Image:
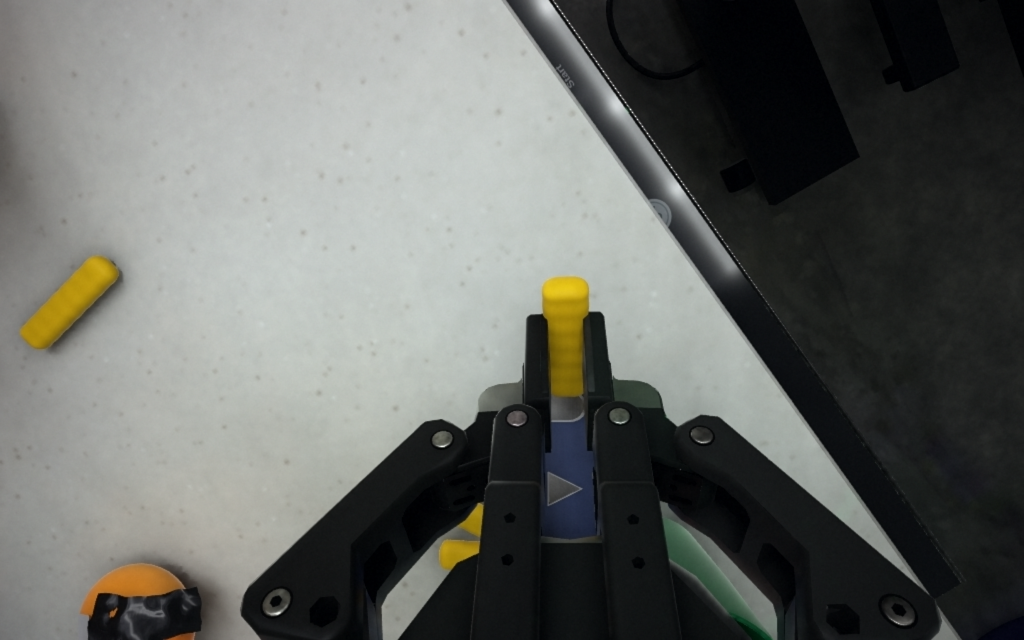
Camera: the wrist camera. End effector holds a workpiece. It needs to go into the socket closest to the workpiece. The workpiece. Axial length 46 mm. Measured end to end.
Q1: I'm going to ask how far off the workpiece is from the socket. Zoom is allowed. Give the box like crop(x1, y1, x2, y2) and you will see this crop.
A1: crop(430, 230, 630, 430)
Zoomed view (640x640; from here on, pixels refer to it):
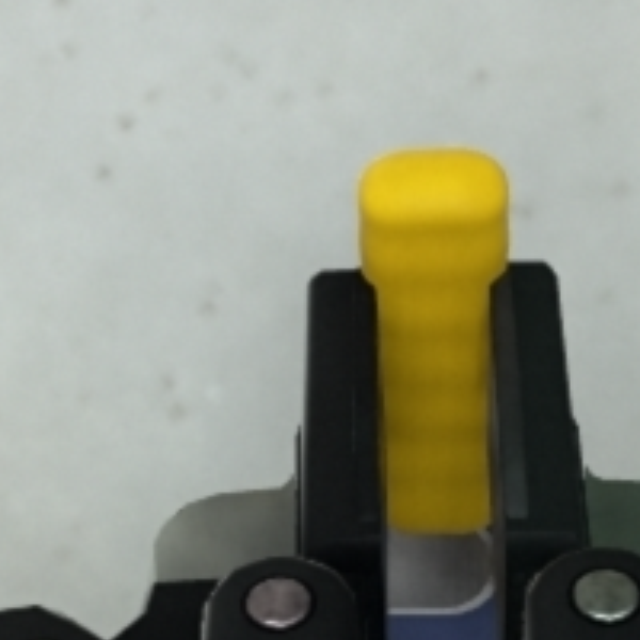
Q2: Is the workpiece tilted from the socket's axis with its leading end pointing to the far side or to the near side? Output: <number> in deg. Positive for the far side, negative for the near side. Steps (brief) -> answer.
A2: If it were straight, the workpiece would be seen about 43° from end-on
It's seen about 43° from end-on
Its tail end leans 43 - 43 = 0°
Final answer: 0
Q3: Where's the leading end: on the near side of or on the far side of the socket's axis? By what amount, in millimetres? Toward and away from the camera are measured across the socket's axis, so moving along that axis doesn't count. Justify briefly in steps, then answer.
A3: Leading end at x=438, y=514, socket at x=410, y=562
Gap along the axis ≈ 10.1 mm
Pushed straight in, it lands at x=437, y=578
Its miss has a component of 15.2 px to the near side
Scale that way ≈ 7.02 px/mm
Offset = 15.2 / 7.02 = 2.2 mm
Final answer: Near side, 2.2 mm
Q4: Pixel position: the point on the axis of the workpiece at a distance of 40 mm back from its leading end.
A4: x=434, y=213
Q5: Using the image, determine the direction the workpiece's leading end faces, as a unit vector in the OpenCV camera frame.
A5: [0.07, 0.76, 0.65]
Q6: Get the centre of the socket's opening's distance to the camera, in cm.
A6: 21.7 cm
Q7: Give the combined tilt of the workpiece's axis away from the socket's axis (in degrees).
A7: 1°
